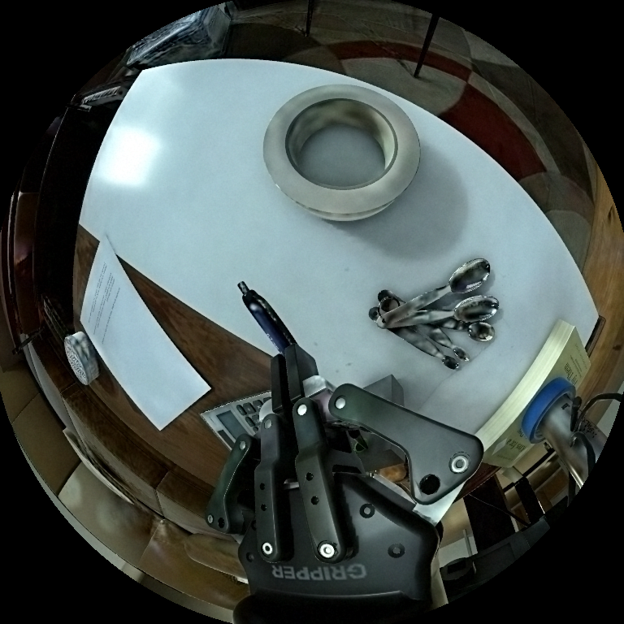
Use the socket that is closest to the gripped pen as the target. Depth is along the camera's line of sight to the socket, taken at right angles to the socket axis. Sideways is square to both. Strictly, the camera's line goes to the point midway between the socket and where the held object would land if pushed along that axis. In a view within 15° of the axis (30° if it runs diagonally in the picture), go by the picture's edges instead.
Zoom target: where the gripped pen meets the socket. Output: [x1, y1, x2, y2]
[300, 420, 400, 520]
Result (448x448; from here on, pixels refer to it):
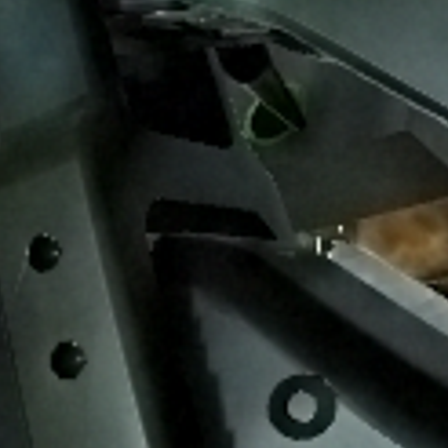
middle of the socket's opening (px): [275, 113]
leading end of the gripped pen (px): [303, 128]
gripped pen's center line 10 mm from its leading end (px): [273, 92]
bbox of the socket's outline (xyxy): [249, 88, 302, 139]
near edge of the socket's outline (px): [290, 126]
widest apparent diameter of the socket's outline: 62 px
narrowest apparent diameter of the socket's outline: 39 px
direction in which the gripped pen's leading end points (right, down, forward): [0.58, 0.81, 0.05]
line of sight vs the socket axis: 48°
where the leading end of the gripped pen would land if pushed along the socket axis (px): [303, 128]
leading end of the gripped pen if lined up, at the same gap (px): [275, 113]
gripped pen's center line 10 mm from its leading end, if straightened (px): [270, 99]
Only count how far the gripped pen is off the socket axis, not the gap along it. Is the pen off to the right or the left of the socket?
It's off to the right.
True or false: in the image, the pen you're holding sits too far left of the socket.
False
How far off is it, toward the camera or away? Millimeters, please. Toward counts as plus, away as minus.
+7.9 mm
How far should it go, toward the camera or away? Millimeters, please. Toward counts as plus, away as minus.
-7.9 mm
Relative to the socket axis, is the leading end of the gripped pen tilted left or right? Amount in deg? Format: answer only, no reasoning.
6° left
